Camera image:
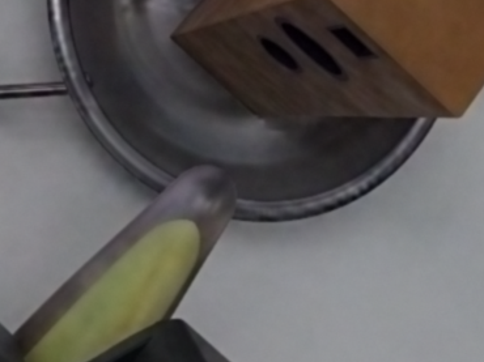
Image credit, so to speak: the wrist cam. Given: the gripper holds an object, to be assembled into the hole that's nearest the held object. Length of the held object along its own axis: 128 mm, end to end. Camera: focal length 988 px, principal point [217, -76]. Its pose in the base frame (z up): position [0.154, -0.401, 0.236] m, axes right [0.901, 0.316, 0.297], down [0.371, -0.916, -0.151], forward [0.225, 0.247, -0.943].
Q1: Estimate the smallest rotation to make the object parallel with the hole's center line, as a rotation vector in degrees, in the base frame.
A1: [-4, 2, 1]
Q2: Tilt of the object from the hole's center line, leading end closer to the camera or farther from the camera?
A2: Closer
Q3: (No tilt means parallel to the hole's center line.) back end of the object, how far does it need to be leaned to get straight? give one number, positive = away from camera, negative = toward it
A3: -4°
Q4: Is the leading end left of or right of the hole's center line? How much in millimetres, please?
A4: 1.7 mm right
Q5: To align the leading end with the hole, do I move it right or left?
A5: Left
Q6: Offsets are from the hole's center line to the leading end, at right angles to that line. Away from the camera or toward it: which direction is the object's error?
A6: Toward the camera.
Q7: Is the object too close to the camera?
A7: Yes.
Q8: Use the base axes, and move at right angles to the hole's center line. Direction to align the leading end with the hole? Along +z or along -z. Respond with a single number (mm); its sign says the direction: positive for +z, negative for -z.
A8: -3.4
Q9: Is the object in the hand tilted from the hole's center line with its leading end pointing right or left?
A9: Right
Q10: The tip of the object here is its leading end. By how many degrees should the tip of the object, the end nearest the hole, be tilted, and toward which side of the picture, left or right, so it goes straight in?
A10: 3° to the left
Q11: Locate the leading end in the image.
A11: [227, 172]
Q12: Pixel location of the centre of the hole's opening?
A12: [312, 48]
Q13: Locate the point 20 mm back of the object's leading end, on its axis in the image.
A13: [142, 269]
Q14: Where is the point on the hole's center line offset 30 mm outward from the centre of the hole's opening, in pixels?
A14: [201, 186]
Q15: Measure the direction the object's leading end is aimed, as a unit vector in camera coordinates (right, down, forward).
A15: [0.67, -0.70, 0.24]
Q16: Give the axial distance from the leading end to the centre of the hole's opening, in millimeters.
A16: 25.9
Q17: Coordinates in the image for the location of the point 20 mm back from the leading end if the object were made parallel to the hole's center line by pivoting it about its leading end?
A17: [146, 273]
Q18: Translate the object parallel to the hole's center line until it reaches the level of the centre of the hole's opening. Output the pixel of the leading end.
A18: [322, 51]
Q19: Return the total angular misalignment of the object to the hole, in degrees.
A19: 5
